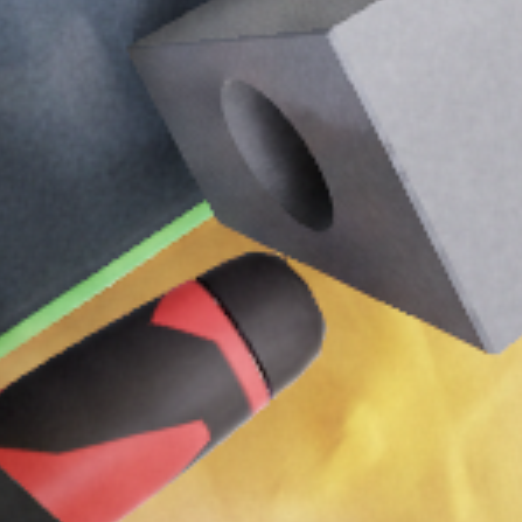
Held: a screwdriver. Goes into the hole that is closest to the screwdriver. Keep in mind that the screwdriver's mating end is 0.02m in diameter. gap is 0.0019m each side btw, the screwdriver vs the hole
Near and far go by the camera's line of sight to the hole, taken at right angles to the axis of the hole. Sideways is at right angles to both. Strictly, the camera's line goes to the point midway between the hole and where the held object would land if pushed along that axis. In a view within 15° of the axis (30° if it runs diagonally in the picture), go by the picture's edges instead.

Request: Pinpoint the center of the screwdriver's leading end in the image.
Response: (304, 287)
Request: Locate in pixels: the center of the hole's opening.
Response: (273, 155)
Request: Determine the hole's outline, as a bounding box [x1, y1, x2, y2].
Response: [221, 78, 333, 231]
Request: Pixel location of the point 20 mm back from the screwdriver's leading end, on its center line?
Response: (181, 370)
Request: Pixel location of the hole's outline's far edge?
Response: (254, 175)
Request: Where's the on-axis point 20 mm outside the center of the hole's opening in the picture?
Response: (151, 233)
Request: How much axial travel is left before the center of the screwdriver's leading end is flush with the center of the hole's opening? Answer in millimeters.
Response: 5 mm
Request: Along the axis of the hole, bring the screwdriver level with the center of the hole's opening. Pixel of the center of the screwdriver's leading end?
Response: (334, 266)
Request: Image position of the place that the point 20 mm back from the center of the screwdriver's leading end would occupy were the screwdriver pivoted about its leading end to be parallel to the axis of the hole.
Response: (183, 373)
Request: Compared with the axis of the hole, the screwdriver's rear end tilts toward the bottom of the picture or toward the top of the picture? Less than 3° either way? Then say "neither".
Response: neither
